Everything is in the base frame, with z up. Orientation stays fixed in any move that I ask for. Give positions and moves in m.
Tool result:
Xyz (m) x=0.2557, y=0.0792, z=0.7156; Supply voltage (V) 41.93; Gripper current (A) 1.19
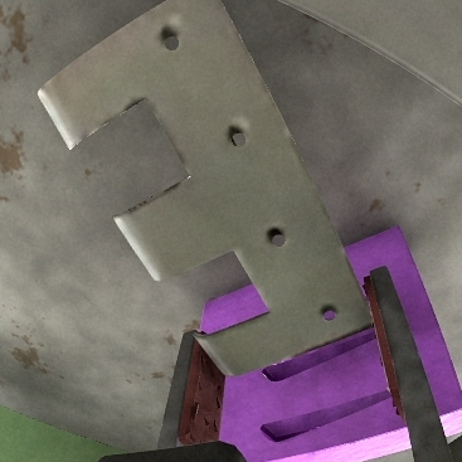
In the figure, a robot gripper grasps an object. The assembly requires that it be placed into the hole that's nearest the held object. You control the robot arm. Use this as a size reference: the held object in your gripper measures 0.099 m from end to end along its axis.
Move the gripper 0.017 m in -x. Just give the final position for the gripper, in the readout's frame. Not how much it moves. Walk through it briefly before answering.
Now at x=0.2557, y=0.0792, z=0.7156
Move by x=-0.0170, y=0.0000, z=0.0000
x: 0.2557 - 0.0170 = 0.2387
y: 0.0792 + 0.0000 = 0.0792
z: 0.7156 + 0.0000 = 0.7156
Final answer: x=0.2387, y=0.0792, z=0.7156
